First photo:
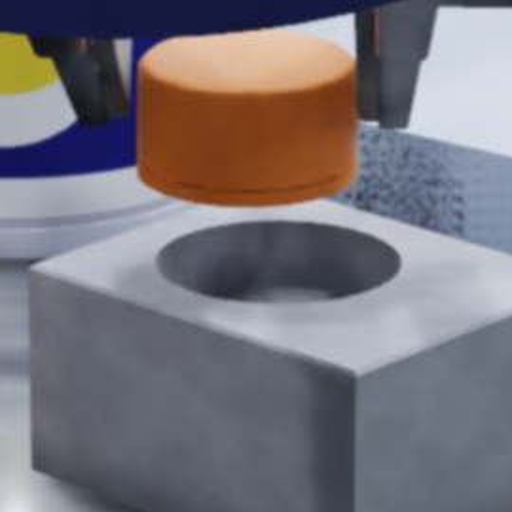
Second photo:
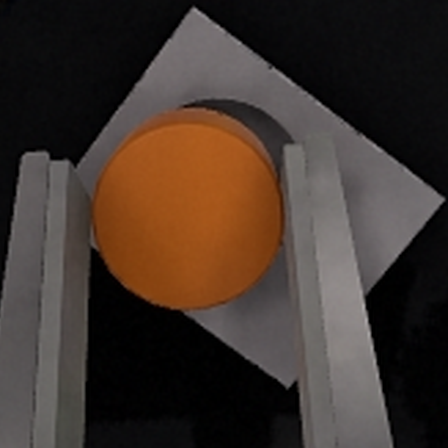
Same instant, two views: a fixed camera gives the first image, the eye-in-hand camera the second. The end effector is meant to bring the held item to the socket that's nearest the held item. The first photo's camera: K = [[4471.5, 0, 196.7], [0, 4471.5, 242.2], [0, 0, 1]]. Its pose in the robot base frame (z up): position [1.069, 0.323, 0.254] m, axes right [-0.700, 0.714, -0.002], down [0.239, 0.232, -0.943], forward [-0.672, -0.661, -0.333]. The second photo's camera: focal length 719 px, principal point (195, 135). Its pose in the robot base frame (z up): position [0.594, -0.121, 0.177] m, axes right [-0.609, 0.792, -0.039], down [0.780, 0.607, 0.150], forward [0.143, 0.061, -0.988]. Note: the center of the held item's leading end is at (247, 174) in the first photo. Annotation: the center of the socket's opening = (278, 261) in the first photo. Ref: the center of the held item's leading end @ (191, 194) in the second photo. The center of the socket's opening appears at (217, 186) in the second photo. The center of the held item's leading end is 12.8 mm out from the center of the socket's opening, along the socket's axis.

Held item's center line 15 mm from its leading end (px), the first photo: (247, 76)
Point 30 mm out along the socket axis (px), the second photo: (216, 227)
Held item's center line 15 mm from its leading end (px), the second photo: (188, 214)
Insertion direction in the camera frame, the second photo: [0.04, -0.15, 0.99]
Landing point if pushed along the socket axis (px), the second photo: (194, 179)
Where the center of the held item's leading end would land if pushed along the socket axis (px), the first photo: (247, 256)

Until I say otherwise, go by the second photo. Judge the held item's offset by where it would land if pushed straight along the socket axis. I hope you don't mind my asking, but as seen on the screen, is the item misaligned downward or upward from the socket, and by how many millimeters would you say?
Upward, 1.5 mm

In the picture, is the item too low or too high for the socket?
It's too high in the picture.

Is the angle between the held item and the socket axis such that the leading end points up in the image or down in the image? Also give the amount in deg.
0°

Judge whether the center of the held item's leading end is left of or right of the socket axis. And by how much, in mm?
Left, 4.8 mm

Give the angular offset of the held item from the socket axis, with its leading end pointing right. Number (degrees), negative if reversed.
0

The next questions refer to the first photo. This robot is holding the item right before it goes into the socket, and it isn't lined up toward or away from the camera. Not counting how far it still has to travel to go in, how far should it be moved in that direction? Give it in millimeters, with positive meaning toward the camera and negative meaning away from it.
+2.0 mm

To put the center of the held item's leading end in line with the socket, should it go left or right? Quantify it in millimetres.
Right, 4.6 mm

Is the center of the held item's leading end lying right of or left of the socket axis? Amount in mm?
Left, 4.6 mm
